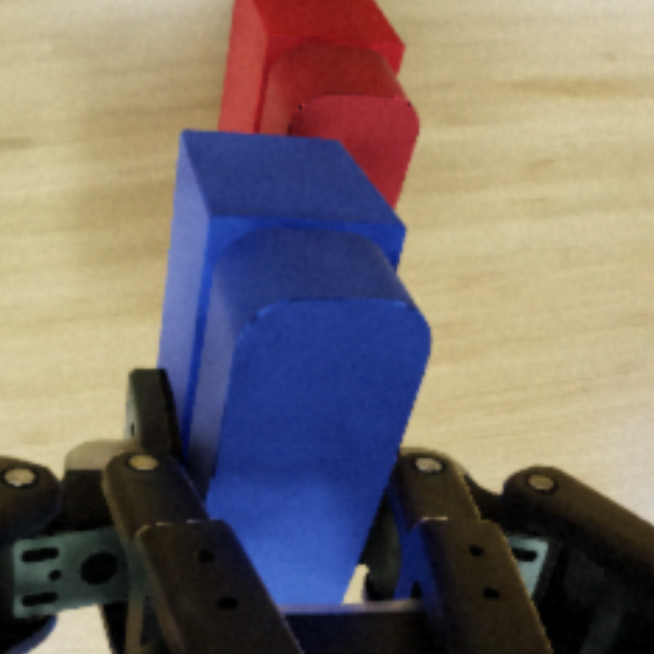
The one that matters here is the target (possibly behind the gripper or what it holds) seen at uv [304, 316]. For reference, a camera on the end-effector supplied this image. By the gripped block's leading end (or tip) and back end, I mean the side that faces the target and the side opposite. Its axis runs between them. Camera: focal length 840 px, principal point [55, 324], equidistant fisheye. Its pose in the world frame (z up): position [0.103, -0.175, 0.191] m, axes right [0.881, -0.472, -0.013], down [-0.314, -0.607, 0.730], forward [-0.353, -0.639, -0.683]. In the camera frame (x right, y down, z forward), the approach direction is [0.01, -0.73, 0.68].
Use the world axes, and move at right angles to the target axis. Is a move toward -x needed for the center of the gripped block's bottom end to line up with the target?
no
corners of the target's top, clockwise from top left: [293, 89], [431, 99], [305, 460], [211, 462]

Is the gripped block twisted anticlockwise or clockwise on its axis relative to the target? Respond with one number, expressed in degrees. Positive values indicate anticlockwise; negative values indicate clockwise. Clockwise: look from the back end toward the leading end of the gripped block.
-1
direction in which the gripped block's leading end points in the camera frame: [0.02, -0.53, 0.85]
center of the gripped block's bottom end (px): [221, 404]

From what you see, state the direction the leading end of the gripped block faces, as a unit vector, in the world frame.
[-0.11, -0.22, -0.97]

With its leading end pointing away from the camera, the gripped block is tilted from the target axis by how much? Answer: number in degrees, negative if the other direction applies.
14

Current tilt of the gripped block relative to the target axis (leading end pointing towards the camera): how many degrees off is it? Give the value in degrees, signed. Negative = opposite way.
-14
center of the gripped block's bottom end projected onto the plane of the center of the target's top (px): [210, 332]

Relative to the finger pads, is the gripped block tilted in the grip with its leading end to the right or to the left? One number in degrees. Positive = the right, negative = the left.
-2
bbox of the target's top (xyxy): [211, 89, 431, 462]

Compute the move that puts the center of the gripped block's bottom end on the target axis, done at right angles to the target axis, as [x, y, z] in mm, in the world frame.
[22.4, -5.3, 0.0]
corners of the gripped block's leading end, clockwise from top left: [180, 128], [340, 139], [242, 587], [129, 587]
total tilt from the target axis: 15°
